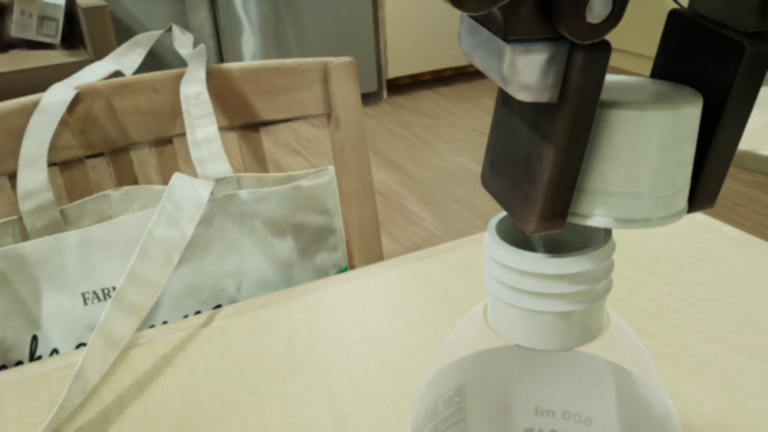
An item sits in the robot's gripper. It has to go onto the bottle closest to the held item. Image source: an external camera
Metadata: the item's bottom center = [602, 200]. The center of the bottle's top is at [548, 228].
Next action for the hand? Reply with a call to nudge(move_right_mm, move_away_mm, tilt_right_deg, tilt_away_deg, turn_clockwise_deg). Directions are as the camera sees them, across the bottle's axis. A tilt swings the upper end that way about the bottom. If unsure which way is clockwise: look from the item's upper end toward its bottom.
nudge(-10.3, -4.4, -4, -5, 0)
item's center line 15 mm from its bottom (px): [612, 128]
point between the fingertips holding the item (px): [594, 201]
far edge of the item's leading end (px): [600, 177]
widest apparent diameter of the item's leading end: 165 px
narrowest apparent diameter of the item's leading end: 50 px
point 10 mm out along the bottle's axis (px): [550, 184]
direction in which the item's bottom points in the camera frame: [-0.02, 0.93, 0.36]
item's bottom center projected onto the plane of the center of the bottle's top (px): [600, 222]
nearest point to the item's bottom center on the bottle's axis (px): [549, 207]
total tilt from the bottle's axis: 6 degrees
